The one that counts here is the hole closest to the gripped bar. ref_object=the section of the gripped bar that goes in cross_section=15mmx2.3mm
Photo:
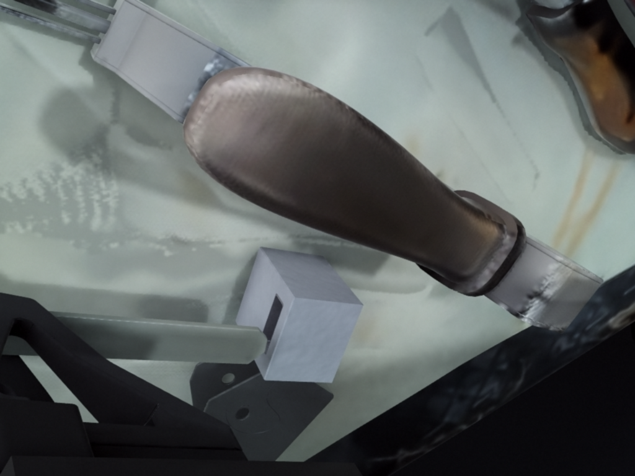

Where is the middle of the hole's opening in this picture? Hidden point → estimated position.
[271, 323]
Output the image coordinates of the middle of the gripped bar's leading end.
[265, 345]
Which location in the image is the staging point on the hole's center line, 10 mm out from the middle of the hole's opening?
[246, 321]
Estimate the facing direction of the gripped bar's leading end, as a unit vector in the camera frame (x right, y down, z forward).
[0.85, 0.14, 0.50]
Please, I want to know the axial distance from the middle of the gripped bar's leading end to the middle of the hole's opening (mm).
5.7 mm
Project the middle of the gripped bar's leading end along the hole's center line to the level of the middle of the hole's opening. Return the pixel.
[280, 346]
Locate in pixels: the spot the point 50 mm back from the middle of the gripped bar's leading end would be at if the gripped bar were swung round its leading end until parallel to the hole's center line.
[120, 336]
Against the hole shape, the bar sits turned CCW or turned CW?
CW
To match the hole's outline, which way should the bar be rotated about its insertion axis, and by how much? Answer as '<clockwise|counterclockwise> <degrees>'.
counterclockwise 4.4
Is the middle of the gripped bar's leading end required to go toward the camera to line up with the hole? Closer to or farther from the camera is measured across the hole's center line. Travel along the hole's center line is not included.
no
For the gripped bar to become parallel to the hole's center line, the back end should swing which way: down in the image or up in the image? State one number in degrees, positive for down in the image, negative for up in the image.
-0.1
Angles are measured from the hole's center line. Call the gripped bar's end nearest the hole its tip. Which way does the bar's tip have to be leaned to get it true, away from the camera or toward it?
Toward
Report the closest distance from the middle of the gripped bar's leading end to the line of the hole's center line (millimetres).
12.5 mm
